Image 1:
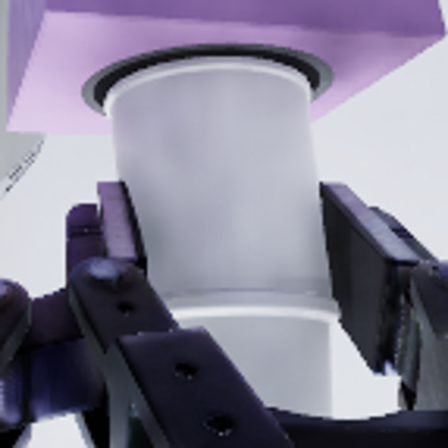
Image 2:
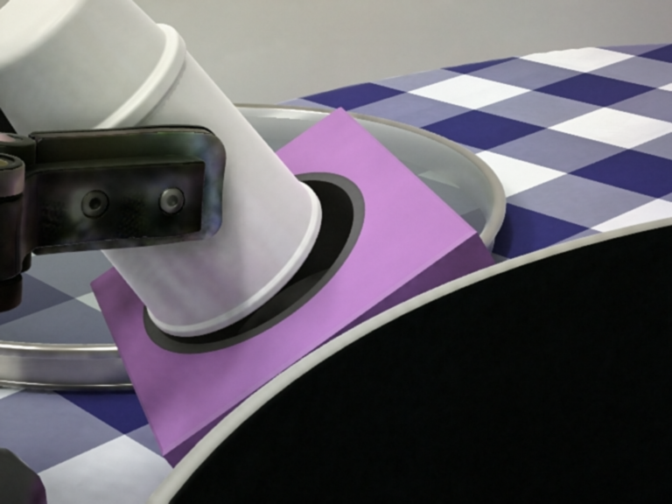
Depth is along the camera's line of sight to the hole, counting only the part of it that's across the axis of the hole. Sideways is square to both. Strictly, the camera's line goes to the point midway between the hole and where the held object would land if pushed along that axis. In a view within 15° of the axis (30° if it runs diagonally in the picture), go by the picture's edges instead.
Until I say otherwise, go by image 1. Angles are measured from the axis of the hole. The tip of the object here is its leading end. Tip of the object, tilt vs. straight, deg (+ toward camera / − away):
-3°
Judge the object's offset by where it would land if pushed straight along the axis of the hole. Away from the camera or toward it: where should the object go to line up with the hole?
Away from it
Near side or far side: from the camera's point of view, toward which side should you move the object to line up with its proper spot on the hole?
Far side
